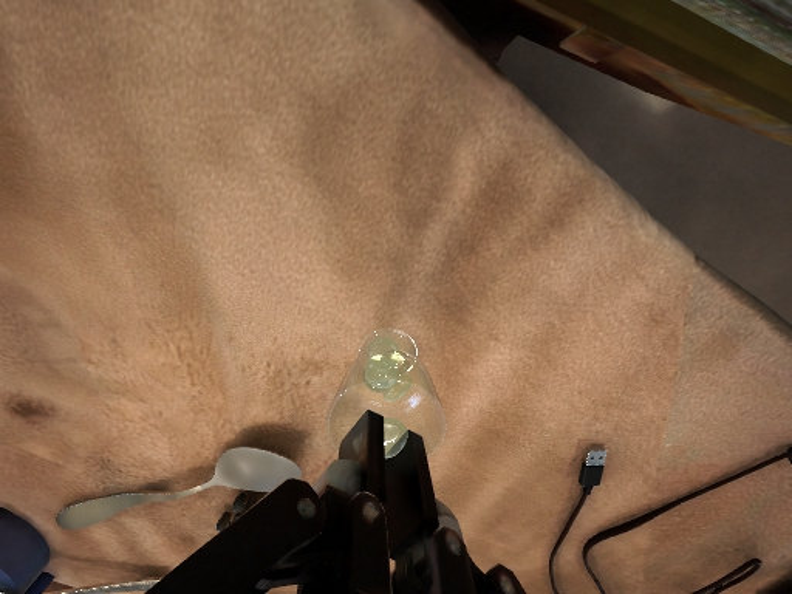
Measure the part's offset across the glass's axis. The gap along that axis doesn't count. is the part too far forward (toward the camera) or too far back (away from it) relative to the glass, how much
too far forward, 2.4 mm
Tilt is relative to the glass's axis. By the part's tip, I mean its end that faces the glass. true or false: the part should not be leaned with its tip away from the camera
true
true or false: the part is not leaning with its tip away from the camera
false
